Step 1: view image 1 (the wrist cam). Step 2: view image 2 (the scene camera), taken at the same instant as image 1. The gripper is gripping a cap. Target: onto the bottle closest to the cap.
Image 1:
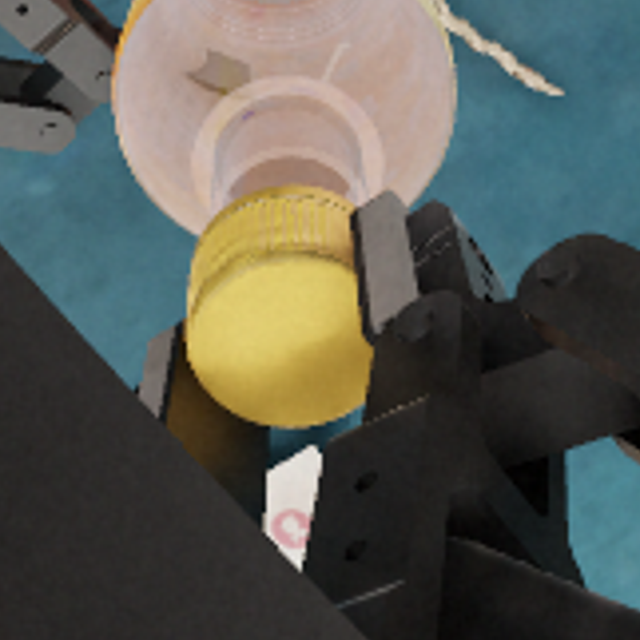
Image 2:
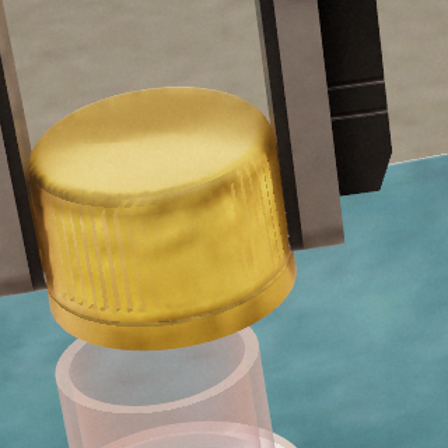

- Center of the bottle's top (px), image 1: x=290, y=220
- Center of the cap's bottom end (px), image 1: x=291, y=275
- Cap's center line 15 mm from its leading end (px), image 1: x=291, y=326
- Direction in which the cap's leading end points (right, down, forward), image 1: [0.03, -0.41, 0.91]
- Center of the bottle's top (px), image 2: x=156, y=358
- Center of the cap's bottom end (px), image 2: x=172, y=284
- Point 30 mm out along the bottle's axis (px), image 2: x=121, y=141
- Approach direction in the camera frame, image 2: [0.13, 0.86, 0.49]
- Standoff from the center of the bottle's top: 7 mm
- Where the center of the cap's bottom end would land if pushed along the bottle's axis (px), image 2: x=180, y=335
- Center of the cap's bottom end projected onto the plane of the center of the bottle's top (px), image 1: x=290, y=252
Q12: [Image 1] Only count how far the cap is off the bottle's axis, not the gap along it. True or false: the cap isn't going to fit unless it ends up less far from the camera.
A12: True
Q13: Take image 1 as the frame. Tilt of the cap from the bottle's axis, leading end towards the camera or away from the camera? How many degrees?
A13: 1 degree away
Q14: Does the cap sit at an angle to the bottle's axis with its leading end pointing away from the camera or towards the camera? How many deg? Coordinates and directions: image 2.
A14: 1 degree away
